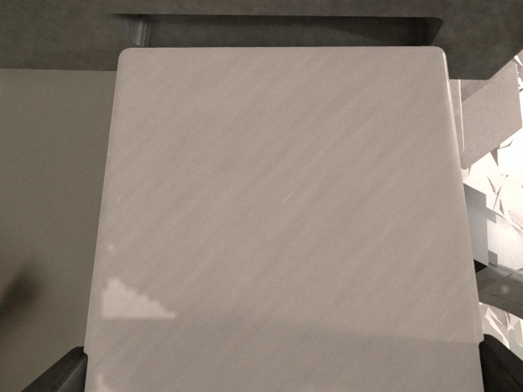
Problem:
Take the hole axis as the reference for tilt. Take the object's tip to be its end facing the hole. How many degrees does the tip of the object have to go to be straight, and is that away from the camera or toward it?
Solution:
4.7°, toward the camera
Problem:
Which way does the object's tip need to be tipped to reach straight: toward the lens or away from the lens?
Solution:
Toward the lens, by 4.7°.
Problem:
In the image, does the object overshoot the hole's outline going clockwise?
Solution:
Yes.
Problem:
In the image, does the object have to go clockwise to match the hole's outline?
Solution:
No.
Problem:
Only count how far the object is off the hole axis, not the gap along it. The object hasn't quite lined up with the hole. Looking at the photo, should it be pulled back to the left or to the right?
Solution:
It should be pulled back to the left.
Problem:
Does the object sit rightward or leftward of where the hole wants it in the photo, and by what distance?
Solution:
Rightward, 3.2 mm
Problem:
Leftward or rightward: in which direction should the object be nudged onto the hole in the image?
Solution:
Leftward
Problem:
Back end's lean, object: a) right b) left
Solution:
a
